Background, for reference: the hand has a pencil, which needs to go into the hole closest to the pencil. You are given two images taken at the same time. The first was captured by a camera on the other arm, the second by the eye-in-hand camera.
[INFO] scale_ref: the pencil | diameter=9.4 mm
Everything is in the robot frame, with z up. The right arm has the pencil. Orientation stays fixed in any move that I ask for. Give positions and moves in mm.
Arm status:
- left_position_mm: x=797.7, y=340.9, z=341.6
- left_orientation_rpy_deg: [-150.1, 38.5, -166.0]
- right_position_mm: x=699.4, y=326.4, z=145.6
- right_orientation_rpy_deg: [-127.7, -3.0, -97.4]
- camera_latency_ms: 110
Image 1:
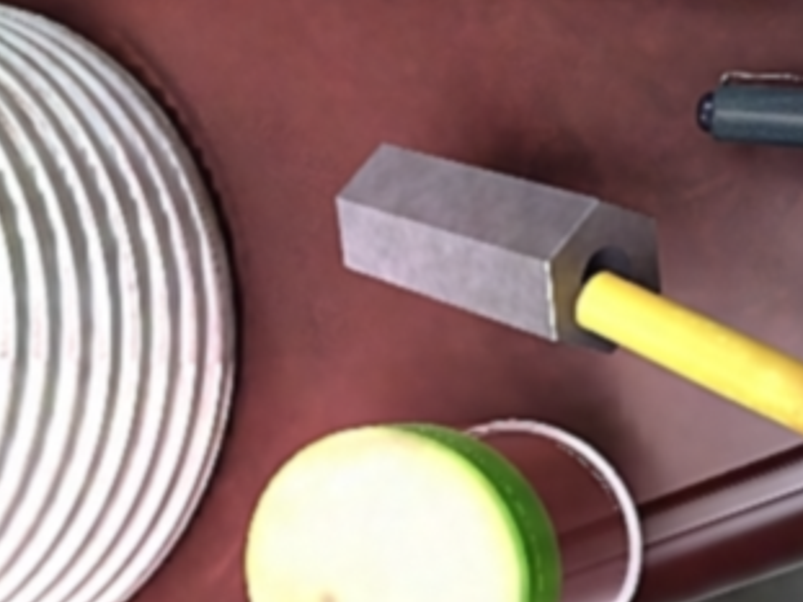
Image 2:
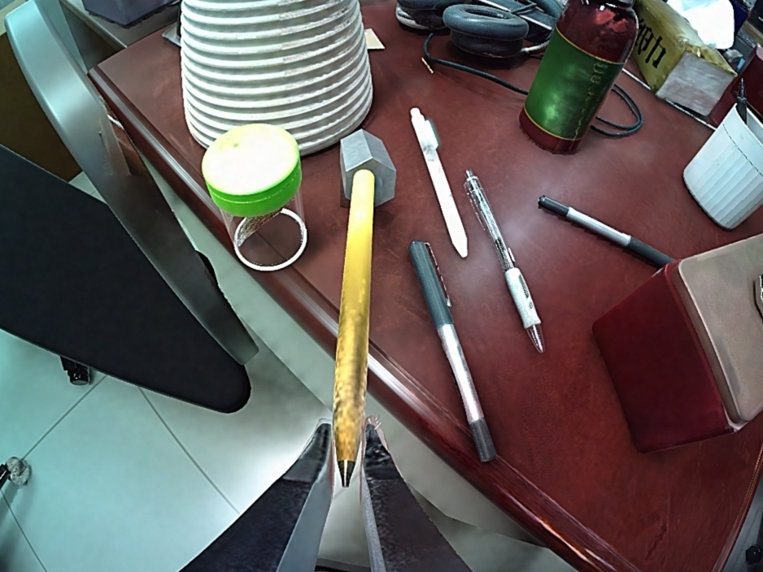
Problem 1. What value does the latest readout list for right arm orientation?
[-127.7, -3.0, -97.4]
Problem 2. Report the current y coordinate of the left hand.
340.9 mm
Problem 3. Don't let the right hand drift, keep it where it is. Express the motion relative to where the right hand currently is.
x=0.0, y=0.0, z=0.0
